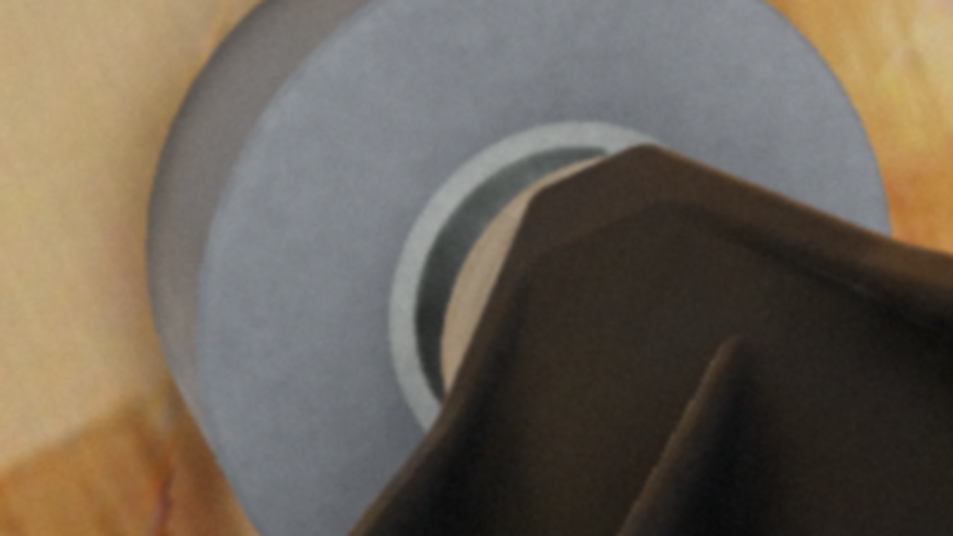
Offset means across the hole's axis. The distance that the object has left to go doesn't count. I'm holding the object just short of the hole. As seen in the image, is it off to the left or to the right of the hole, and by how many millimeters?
To the left, 5 mm
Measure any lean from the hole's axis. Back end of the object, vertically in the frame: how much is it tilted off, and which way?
4°, down
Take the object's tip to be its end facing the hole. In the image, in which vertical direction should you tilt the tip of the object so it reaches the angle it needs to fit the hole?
Down
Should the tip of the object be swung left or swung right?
It should be swung right.
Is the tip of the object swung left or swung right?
It's swung left.
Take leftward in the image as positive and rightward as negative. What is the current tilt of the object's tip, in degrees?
8°
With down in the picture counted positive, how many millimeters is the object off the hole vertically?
-4 mm
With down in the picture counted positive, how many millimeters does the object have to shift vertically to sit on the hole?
4 mm
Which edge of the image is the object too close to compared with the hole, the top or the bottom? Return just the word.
top
